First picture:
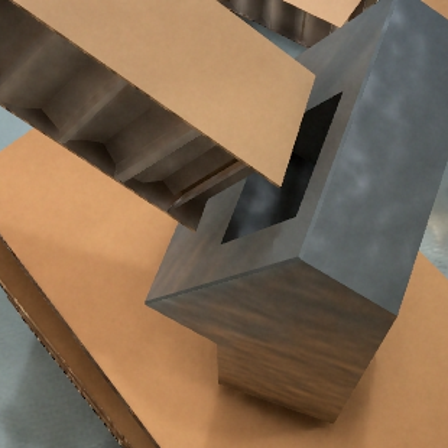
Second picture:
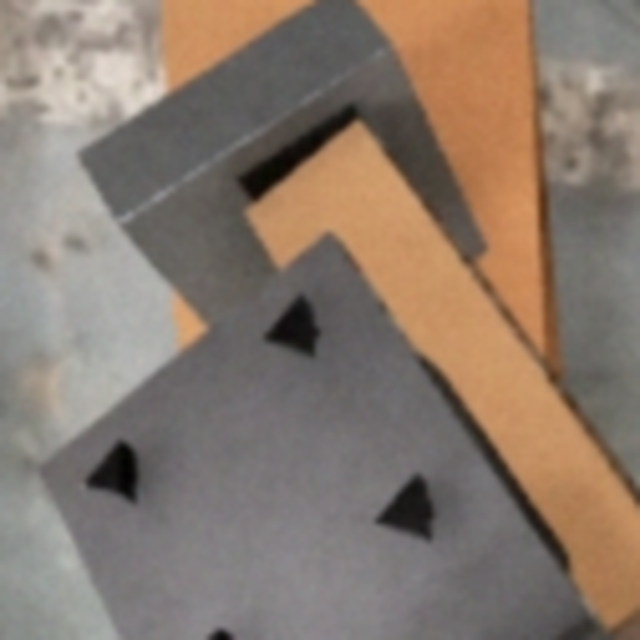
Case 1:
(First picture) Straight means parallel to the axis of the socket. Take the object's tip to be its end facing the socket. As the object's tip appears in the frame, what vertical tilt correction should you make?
Tip tilted up
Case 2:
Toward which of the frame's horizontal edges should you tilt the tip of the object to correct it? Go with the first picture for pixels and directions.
Toward the top edge
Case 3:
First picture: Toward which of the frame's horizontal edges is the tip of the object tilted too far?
Toward the bottom edge
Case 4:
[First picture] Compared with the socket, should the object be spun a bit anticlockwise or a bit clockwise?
clockwise
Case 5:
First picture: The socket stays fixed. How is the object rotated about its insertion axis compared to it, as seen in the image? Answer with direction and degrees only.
counterclockwise 9 degrees
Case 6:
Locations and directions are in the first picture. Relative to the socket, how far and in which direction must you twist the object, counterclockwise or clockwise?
Twist it 9° clockwise.
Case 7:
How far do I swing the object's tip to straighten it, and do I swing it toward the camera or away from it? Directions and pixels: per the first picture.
2°, toward the camera
